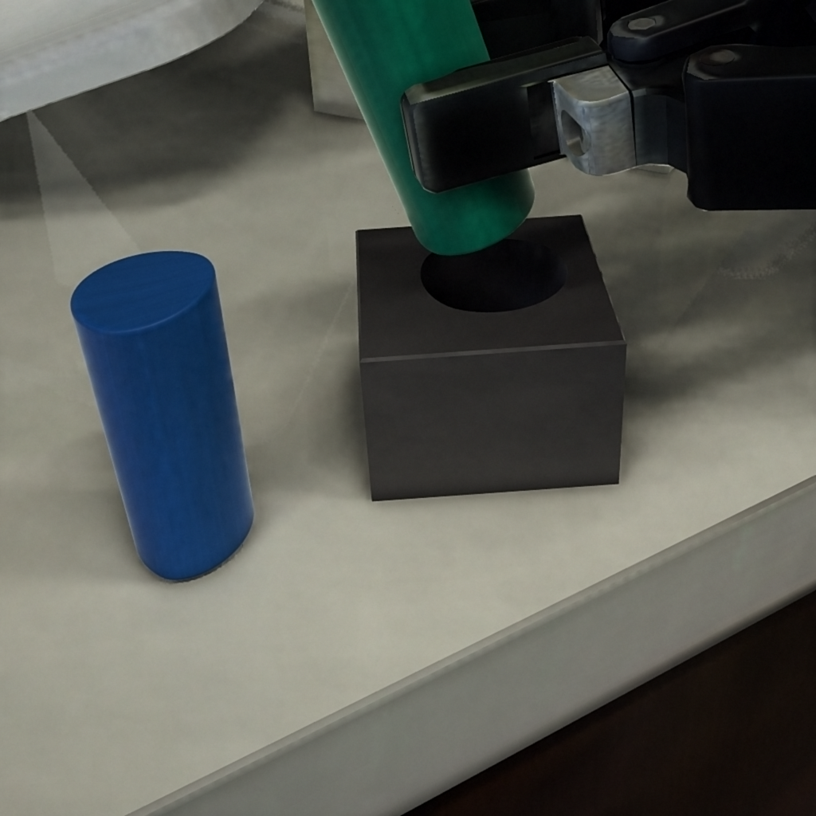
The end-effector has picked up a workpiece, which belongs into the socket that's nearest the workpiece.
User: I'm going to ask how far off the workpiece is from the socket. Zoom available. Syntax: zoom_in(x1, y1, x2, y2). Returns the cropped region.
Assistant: zoom_in(220, 0, 670, 450)
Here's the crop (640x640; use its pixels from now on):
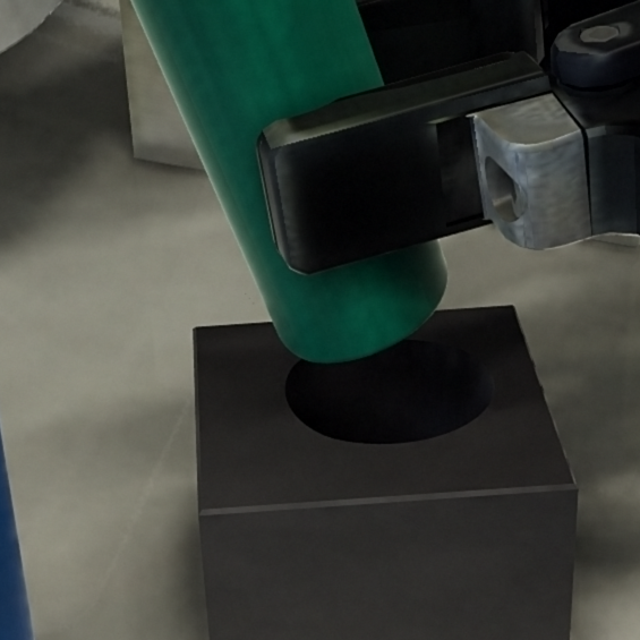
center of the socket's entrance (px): (387, 387)
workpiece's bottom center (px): (360, 301)
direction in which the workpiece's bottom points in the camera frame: [0.34, 0.66, 0.68]
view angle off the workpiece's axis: 54°
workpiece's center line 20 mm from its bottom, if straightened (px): (357, 175)
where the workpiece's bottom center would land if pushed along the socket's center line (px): (362, 393)

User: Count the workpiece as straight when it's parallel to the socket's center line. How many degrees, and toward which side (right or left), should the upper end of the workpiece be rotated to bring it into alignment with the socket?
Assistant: 16° to the right

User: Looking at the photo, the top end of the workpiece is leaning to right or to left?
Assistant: left

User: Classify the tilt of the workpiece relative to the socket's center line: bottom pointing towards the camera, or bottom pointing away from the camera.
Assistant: away

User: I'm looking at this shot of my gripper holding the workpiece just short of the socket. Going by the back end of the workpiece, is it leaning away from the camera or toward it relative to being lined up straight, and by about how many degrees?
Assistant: Toward the camera, 11°

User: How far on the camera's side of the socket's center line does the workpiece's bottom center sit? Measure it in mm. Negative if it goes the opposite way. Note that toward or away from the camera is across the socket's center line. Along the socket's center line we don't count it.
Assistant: 2

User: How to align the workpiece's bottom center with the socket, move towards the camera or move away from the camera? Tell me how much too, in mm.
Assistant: 2 mm away

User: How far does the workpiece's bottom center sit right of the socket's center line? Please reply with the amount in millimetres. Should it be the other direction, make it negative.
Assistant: -4

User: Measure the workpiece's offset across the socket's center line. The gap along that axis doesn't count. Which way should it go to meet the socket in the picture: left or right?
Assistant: Right
